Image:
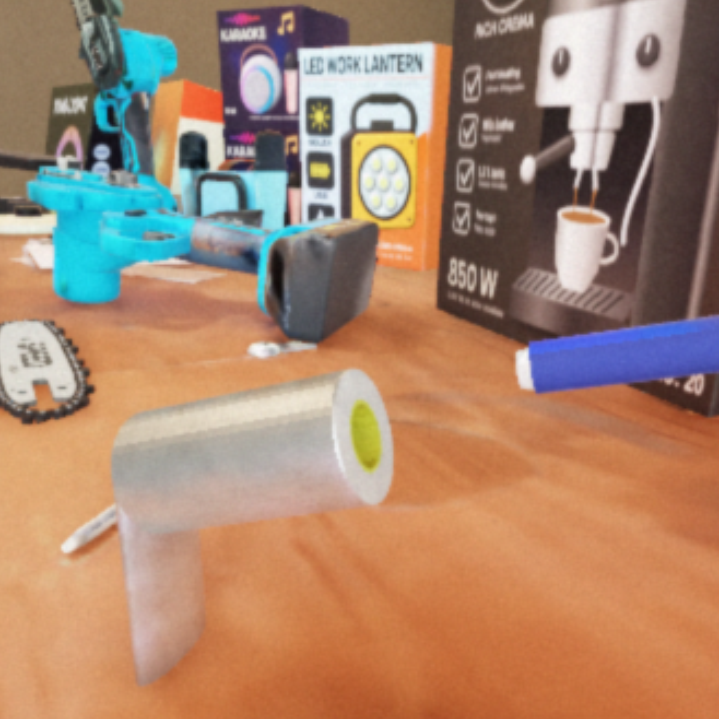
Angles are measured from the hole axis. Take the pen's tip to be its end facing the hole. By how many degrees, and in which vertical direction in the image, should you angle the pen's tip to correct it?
3° down

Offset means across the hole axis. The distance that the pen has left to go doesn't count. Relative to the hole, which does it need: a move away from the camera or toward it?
away

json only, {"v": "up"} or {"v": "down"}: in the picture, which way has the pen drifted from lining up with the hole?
{"v": "up"}
